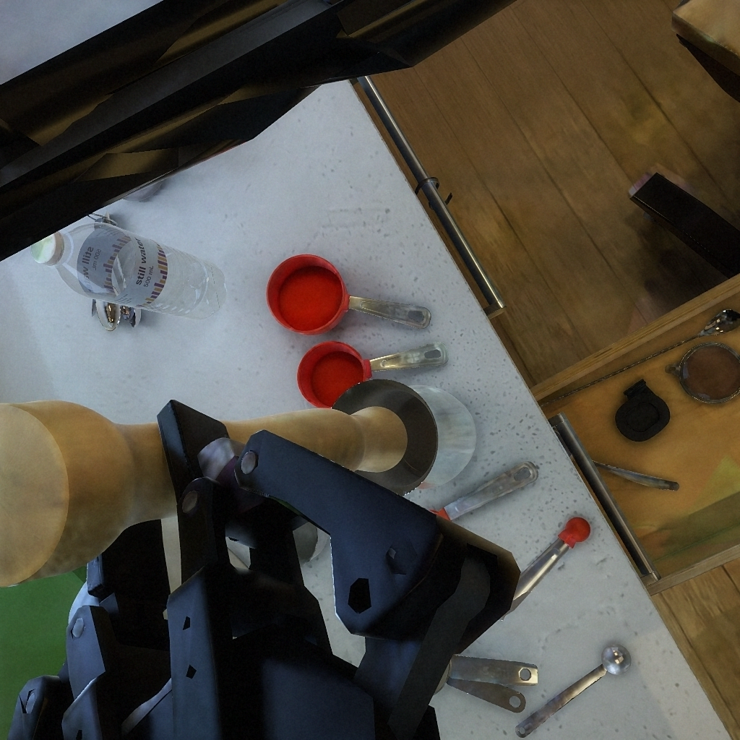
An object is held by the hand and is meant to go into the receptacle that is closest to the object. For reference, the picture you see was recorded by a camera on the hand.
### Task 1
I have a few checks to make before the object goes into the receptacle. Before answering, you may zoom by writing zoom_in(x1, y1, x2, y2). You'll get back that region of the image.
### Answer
zoom_in(250, 330, 470, 550)
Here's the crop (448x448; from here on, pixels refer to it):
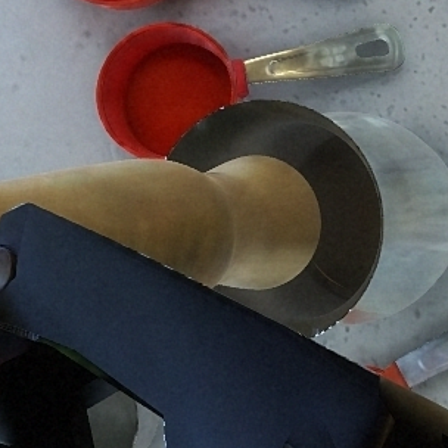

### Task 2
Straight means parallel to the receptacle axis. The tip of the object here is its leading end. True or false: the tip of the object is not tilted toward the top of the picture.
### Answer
False

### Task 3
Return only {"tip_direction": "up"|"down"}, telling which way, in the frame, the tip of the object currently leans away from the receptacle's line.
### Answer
{"tip_direction": "up"}

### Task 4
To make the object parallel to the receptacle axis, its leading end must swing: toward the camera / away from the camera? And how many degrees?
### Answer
Toward, 2°
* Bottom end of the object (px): (257, 221)
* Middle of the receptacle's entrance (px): (263, 221)
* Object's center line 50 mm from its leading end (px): (206, 229)
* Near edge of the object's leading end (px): (321, 217)
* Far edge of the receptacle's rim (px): (151, 228)
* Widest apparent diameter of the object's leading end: 132 px
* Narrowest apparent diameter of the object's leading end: 125 px
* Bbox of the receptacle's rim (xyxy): [152, 101, 381, 343]
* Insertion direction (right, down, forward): [0.32, 0.09, 0.94]
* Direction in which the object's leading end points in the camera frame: [0.30, 0.06, 0.95]
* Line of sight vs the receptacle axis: 18°
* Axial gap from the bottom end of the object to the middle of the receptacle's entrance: 5.7 mm
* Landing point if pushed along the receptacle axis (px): (263, 221)
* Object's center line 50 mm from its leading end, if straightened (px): (201, 225)
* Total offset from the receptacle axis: 0.2 mm
